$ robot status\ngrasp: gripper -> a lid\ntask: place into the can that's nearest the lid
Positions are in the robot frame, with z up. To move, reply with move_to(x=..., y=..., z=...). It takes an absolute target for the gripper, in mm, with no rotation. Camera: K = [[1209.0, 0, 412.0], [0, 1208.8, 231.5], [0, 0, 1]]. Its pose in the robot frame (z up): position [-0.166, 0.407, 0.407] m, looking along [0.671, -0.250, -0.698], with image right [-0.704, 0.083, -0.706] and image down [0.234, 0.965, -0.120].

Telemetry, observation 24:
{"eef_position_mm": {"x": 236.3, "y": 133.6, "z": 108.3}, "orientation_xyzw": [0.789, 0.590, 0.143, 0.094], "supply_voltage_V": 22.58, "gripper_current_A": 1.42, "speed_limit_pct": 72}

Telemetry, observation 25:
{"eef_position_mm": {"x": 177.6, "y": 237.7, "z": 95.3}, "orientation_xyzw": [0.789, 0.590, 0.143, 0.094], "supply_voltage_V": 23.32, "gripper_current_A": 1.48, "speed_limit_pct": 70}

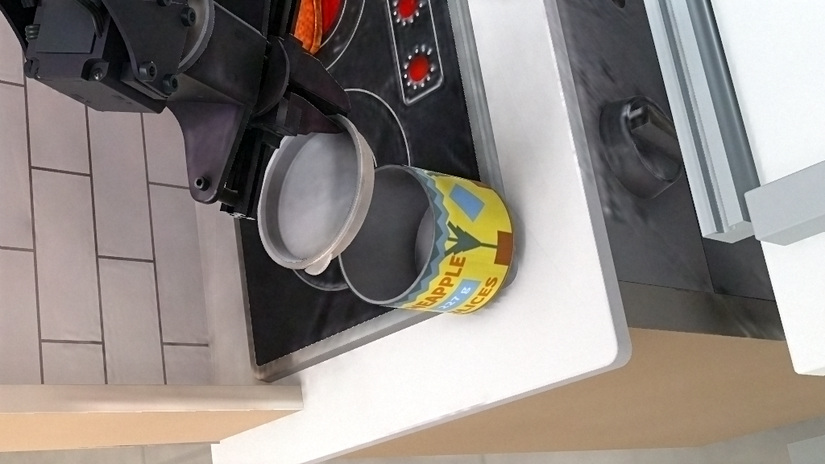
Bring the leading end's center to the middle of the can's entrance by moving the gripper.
move_to(x=195.1, y=243.7, z=46.8)
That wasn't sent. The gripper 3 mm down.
move_to(x=177.6, y=237.7, z=92.3)
